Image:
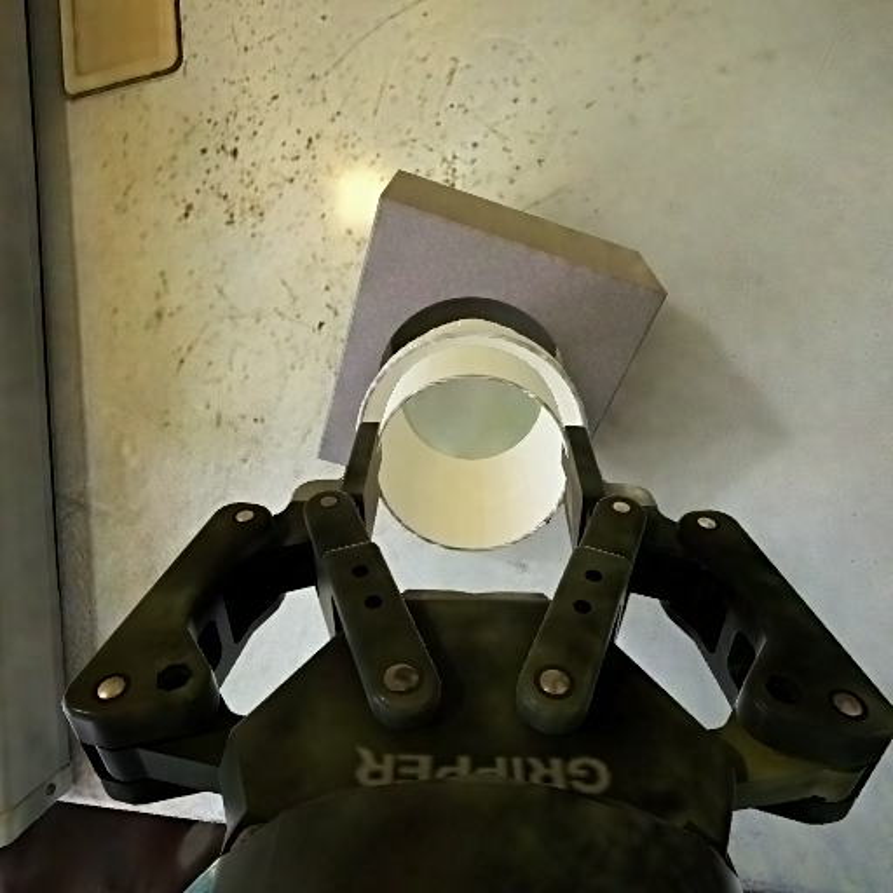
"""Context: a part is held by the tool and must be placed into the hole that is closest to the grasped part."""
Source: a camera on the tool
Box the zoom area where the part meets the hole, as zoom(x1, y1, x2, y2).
zoom(330, 130, 750, 550)
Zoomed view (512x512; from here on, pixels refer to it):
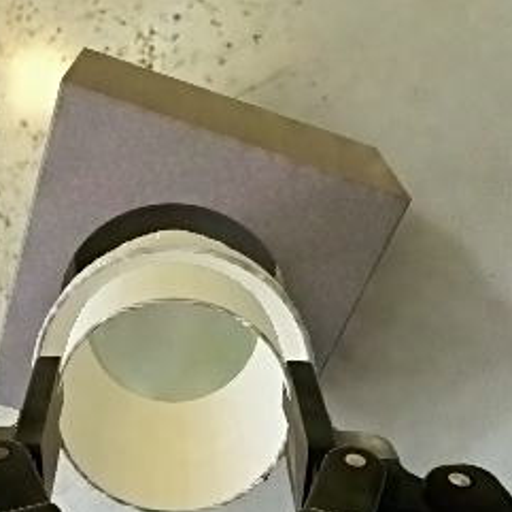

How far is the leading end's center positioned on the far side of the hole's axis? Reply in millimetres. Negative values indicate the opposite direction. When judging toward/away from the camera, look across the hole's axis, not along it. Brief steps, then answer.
Leading end at (172, 320), hole at (172, 313)
Gap along the axis ≈ 4.7 mm
Pushed straight in, it lands at (173, 313)
Its miss has a component of 0.1 px to the near side
Scale that way ≈ 2.8 px/mm
Offset = 0.1 / 2.8 = 0.0 mm
So: 0.0

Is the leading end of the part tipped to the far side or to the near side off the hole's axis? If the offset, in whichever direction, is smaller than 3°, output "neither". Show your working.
If it were straight, the part would be seen about 28° from end-on
It's seen about 20° from end-on
Its rear end leans 28 - 20 = 8° to the near side, so its leading end points to the far side
So: Far side
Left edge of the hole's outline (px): (59, 307)
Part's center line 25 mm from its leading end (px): (172, 350)
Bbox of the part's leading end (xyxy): [81, 229, 265, 403]
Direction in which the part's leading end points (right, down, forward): [0.04, -0.42, 0.91]
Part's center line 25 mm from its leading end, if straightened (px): (170, 361)
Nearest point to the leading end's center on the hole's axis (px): (171, 320)
